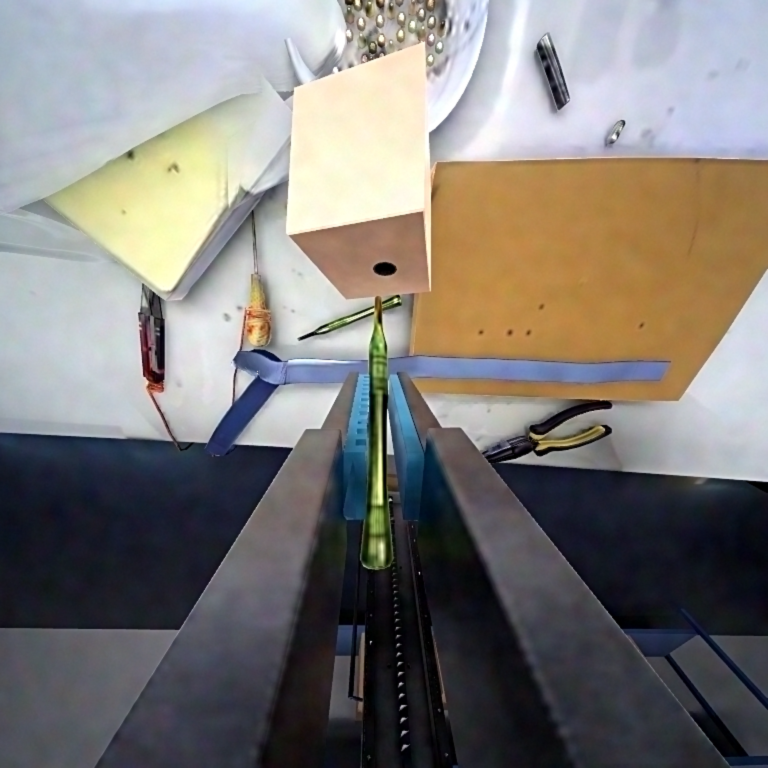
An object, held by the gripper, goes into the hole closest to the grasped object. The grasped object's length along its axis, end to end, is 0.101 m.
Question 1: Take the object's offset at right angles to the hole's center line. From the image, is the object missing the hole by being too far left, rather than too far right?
Yes

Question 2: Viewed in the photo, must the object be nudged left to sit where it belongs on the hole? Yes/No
No

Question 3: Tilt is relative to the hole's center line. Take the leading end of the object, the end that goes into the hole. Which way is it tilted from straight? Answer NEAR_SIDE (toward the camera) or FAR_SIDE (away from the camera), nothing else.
FAR_SIDE

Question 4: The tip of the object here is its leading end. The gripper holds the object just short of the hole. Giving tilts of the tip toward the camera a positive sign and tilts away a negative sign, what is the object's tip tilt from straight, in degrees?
-15°
